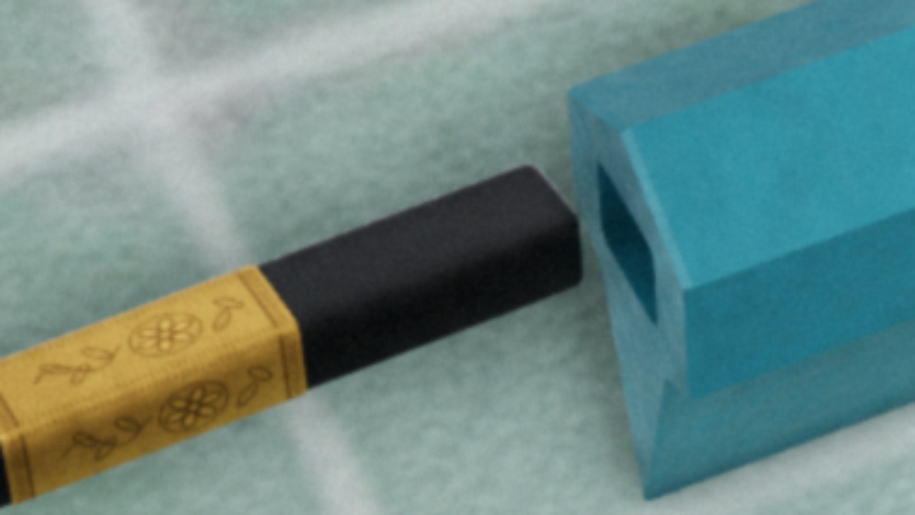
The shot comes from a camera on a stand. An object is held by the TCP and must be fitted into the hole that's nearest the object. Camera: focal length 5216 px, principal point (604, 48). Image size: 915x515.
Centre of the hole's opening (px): (627, 244)
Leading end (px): (562, 220)
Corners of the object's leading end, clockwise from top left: (534, 153), (584, 215), (591, 287), (541, 226)
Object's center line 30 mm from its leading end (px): (85, 402)
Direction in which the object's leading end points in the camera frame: [0.89, -0.33, 0.32]

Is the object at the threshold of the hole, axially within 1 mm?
No
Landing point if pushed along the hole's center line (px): (616, 201)

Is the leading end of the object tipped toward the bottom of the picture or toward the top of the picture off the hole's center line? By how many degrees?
Up, 1 degree

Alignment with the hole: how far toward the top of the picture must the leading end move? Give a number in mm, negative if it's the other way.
-3

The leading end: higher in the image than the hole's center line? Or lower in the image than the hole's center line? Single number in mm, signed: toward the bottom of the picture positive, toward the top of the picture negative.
-3

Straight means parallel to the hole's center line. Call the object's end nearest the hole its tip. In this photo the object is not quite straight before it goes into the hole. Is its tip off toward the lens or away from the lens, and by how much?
Away from the lens, 5°

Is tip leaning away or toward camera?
away

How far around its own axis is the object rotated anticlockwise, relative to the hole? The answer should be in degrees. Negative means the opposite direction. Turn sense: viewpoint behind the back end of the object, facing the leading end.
8
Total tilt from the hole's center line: 5 degrees
